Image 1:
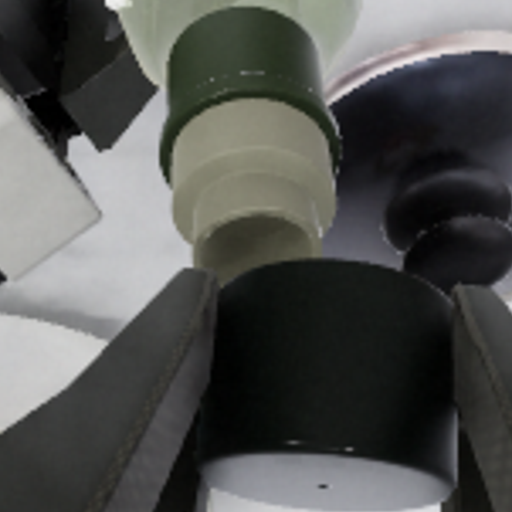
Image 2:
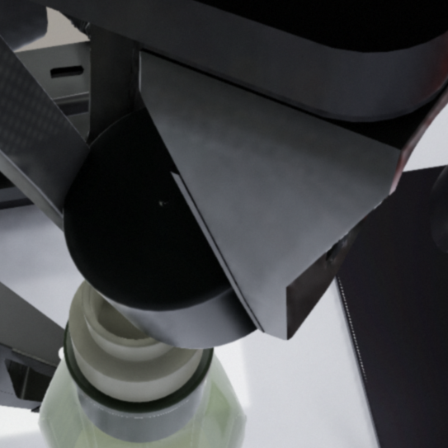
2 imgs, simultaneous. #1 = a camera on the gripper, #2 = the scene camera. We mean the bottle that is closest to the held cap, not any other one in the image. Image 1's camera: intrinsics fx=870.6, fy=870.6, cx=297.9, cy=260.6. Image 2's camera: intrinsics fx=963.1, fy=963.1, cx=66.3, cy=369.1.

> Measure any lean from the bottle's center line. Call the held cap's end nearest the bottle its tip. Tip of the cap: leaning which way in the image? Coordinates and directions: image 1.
Right
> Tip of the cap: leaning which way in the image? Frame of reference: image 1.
Right
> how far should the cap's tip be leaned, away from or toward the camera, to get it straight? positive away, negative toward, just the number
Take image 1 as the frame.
+14°
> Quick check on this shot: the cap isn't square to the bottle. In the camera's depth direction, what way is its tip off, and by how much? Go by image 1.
Toward the camera, 14°
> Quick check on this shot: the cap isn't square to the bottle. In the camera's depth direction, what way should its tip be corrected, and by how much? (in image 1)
Away from the camera, 14°
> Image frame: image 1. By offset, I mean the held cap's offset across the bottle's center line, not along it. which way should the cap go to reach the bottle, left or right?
left
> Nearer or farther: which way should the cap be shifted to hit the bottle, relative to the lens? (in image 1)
Farther
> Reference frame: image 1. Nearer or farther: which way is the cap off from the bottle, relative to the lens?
Nearer
